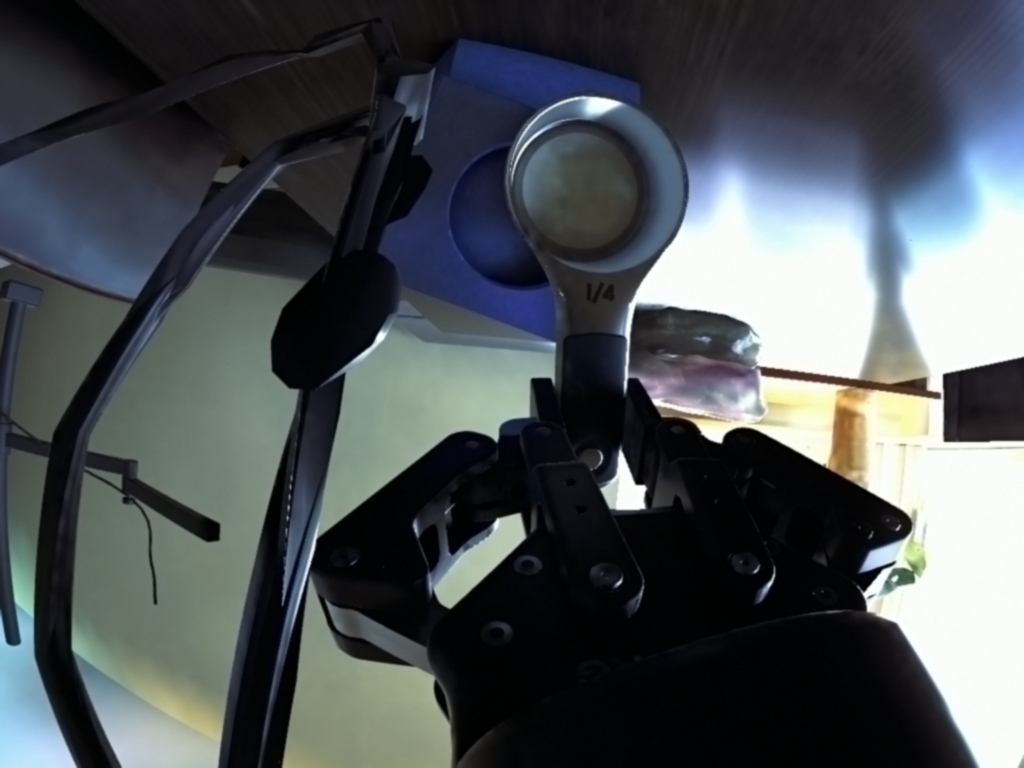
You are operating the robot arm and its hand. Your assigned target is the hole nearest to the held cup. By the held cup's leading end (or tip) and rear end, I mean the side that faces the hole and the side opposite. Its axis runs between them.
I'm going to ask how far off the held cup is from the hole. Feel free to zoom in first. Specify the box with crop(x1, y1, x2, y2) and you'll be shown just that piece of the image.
crop(380, 0, 860, 480)
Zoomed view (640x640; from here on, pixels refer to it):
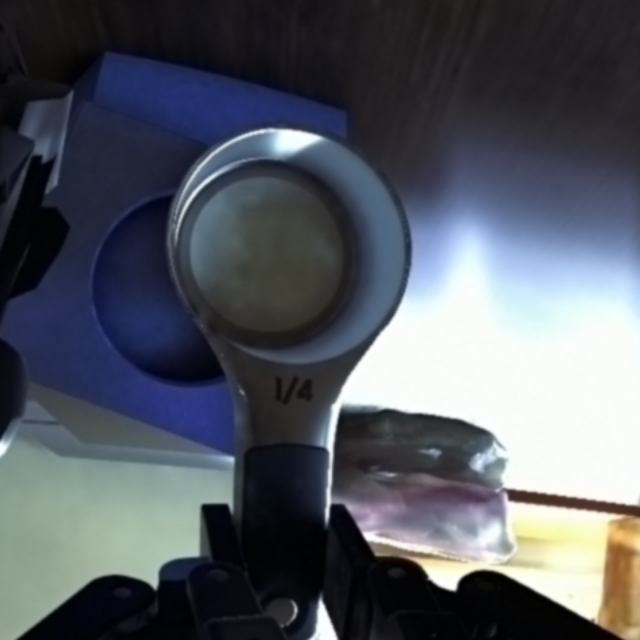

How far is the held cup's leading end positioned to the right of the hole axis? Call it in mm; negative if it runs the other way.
19

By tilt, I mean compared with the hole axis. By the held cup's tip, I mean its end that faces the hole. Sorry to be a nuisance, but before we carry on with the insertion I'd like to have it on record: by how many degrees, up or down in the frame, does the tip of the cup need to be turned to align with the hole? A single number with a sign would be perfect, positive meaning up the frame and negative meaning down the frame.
+2.1°

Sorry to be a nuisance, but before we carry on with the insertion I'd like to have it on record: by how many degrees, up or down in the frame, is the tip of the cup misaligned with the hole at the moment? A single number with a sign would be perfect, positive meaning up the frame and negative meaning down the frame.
-2.1°

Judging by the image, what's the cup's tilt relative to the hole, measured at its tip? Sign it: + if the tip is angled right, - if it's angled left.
-4.0°

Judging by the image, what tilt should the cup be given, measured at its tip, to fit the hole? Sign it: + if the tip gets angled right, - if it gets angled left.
4.0°

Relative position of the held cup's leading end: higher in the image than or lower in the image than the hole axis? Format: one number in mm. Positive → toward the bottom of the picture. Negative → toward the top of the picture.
-9

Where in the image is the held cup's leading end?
[268, 253]

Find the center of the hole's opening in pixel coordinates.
[192, 287]

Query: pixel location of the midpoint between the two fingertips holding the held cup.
[271, 538]

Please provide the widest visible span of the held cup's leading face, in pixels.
196 px

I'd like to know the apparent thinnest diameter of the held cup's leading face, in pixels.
187 px

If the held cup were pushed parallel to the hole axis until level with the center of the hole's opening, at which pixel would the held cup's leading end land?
[263, 255]

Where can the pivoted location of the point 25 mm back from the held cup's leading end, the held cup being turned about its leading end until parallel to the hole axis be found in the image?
[290, 247]
